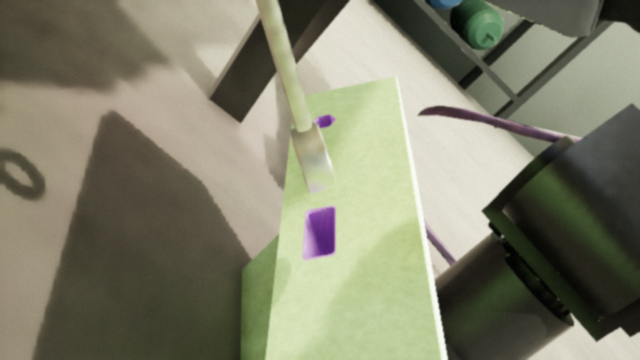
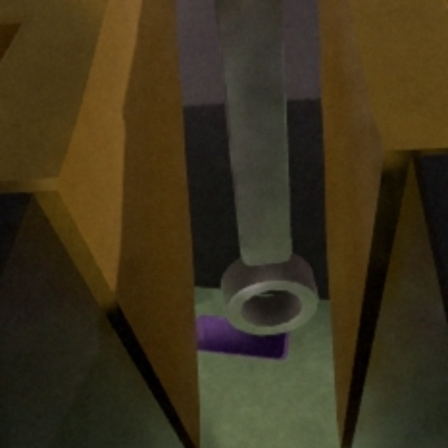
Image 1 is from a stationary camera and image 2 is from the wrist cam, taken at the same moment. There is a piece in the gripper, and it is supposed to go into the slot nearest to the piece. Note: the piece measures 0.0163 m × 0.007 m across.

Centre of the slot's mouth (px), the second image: (240, 337)
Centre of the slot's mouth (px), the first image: (319, 231)
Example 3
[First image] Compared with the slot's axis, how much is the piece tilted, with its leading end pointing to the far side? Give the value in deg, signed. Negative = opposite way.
2
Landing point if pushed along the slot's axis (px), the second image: (271, 352)
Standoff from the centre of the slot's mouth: 10.2 mm
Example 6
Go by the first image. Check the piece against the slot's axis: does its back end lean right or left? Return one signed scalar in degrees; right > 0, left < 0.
1
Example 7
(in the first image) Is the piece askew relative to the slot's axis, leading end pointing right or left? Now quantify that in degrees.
1° left
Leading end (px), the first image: (320, 183)
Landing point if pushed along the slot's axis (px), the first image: (329, 213)
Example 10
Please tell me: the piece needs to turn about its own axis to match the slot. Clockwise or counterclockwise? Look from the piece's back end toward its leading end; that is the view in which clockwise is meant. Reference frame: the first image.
Clockwise
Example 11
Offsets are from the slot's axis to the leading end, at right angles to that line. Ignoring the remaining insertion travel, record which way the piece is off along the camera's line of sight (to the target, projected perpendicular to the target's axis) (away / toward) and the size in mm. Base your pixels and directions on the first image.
Away, 5.4 mm
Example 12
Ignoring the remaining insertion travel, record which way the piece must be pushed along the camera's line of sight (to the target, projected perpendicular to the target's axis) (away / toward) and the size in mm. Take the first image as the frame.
Toward, 5.4 mm
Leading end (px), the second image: (270, 320)
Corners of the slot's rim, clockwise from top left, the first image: (306, 211), (334, 206), (334, 253), (303, 258)
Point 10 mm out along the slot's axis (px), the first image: (309, 201)
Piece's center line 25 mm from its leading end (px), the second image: (264, 230)
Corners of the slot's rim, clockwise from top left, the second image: (200, 315), (286, 325), (283, 359), (193, 349)
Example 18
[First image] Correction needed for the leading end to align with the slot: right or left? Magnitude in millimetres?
3.9 mm left
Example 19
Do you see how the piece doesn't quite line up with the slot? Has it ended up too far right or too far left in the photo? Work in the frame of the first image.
It's ended up too far right.
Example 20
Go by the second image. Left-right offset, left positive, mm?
-5.7 mm
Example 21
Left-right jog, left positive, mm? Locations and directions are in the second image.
5.7 mm
